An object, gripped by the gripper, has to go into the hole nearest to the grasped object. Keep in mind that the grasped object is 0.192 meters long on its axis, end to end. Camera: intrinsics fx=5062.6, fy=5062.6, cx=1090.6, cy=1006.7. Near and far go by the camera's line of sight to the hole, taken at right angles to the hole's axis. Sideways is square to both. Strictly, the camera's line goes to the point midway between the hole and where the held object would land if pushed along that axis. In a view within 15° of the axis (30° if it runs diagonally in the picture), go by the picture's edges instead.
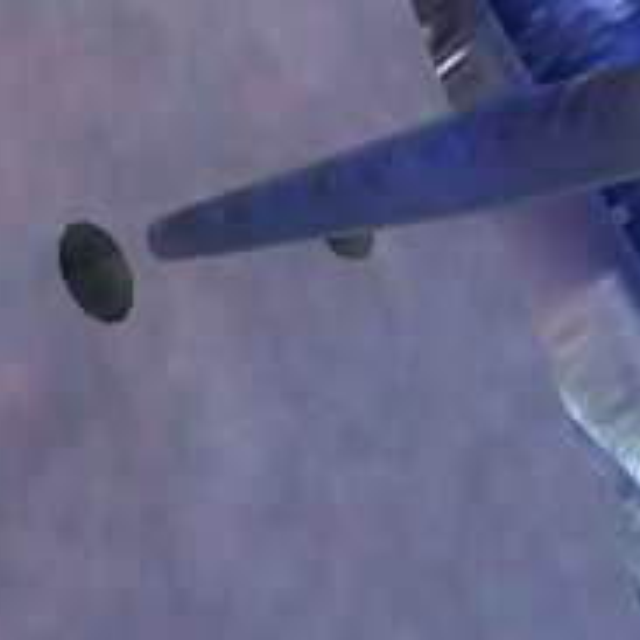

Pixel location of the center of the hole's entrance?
(96, 272)
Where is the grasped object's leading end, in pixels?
(154, 242)
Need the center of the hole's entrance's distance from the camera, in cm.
25.0 cm
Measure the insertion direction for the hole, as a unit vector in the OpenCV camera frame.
[-0.83, 0.25, 0.49]
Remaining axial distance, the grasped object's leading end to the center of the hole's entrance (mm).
4 mm
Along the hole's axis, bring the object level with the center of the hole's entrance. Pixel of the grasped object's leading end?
(93, 269)
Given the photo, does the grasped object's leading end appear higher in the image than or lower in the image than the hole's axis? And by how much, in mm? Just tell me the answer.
0 mm
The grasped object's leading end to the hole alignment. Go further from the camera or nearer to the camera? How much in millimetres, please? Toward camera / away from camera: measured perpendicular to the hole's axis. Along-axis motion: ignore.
0 mm
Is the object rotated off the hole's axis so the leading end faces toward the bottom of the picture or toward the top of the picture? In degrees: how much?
up, 5°
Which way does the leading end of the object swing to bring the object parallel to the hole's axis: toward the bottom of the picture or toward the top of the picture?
down
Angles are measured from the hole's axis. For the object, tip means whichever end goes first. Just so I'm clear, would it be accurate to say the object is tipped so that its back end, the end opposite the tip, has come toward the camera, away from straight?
Yes
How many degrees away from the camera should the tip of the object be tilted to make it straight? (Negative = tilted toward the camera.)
-24°
